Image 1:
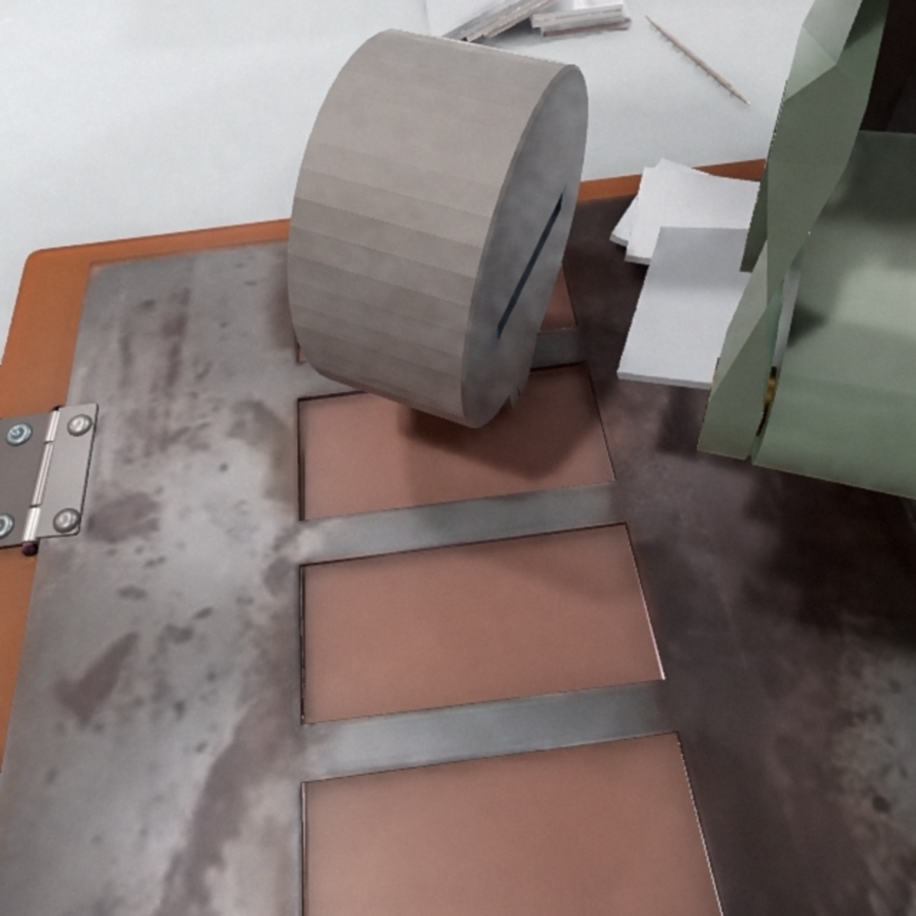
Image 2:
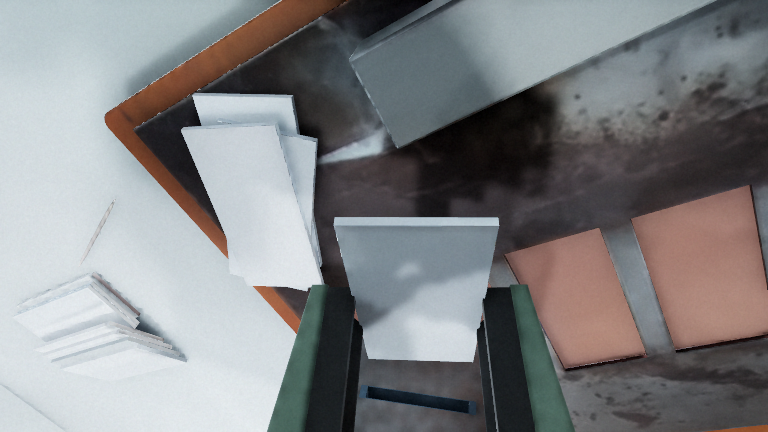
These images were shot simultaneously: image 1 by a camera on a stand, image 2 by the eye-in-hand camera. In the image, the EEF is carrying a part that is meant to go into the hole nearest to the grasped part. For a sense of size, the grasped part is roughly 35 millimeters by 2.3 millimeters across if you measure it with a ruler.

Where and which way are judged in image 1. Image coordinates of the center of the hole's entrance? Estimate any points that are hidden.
x=531, y=263

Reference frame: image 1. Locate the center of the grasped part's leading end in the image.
x=640, y=299

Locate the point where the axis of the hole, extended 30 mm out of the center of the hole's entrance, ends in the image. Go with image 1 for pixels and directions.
x=680, y=304

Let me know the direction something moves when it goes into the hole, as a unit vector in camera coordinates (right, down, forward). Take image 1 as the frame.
[-0.92, -0.32, 0.22]

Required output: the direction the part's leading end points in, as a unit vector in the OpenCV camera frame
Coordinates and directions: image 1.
[-0.89, -0.17, 0.43]

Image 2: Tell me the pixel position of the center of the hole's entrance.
x=417, y=399

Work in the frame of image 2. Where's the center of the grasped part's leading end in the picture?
x=420, y=357

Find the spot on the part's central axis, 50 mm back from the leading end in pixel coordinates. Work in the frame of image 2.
x=417, y=281

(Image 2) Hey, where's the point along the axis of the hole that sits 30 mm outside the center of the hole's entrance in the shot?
x=420, y=347

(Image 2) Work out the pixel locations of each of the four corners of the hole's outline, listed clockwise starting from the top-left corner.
x=367, y=386, x=469, y=401, x=469, y=413, x=365, y=397

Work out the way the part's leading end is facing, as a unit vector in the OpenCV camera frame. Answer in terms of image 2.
[0.07, 0.62, 0.78]

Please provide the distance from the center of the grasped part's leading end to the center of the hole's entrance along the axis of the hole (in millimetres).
23 mm

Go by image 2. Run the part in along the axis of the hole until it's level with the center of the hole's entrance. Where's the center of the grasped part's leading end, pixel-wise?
x=417, y=395

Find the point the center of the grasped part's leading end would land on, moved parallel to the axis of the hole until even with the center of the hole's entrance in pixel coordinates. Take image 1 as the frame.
x=531, y=269

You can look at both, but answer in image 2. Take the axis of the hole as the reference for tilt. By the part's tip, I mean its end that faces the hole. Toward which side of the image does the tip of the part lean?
Right

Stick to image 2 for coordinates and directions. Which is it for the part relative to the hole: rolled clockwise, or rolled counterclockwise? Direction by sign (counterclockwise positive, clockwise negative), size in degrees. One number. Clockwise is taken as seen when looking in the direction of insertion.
6

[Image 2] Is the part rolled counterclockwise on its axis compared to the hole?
Yes

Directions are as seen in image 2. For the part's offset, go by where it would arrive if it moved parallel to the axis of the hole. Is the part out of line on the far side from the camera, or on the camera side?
On the far side from the camera, 2 mm.

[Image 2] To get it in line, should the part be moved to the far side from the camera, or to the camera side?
To the camera side, 2 mm.

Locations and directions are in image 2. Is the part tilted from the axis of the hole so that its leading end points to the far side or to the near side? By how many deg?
Far side, 15 degrees

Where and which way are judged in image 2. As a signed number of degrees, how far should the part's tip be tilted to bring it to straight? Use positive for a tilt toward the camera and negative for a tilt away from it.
+15°
